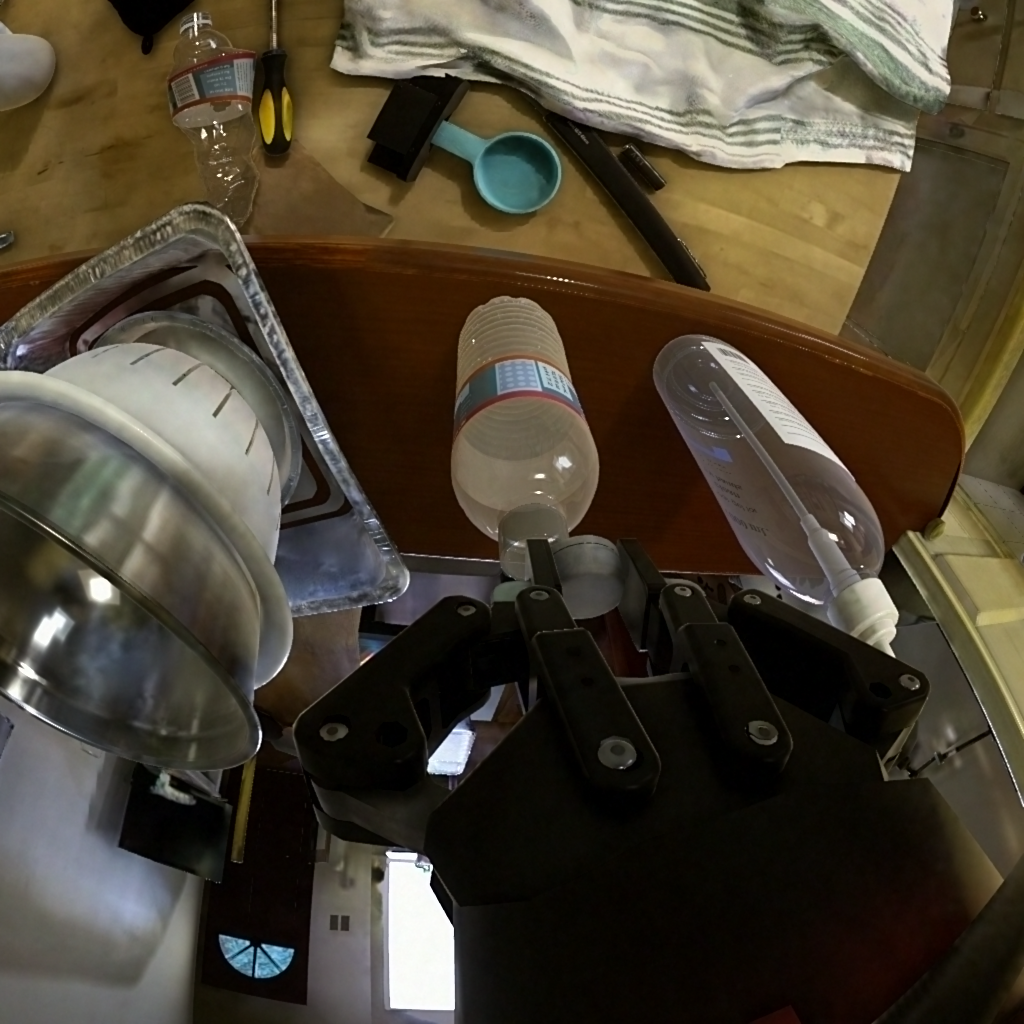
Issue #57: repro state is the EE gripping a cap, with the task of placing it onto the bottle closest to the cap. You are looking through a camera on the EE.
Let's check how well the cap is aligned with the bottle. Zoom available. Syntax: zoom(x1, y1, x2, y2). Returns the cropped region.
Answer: zoom(480, 430, 710, 660)
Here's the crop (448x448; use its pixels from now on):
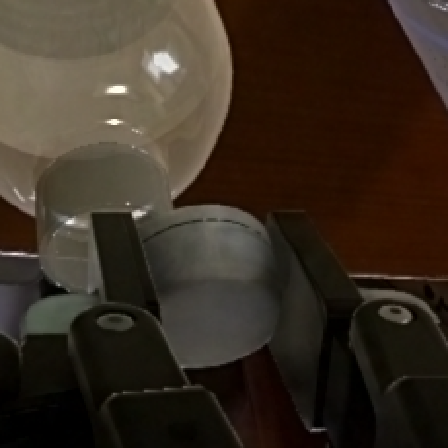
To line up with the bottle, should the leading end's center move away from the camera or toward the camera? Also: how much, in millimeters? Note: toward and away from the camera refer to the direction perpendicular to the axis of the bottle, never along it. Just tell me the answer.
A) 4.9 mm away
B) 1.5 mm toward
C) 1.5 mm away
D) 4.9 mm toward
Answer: A
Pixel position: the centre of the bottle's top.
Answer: (109, 252)
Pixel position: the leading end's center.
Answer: (194, 256)
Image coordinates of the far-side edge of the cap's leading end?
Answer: (199, 303)
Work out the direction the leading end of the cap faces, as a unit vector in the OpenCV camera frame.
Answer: [-0.06, -0.68, 0.73]
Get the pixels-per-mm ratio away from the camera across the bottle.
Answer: 3.6
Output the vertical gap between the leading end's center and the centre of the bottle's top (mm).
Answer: 8.5 mm
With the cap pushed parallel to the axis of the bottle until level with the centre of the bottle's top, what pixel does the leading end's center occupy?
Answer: (187, 221)
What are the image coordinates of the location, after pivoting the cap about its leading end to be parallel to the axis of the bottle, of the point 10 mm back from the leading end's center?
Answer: (203, 300)
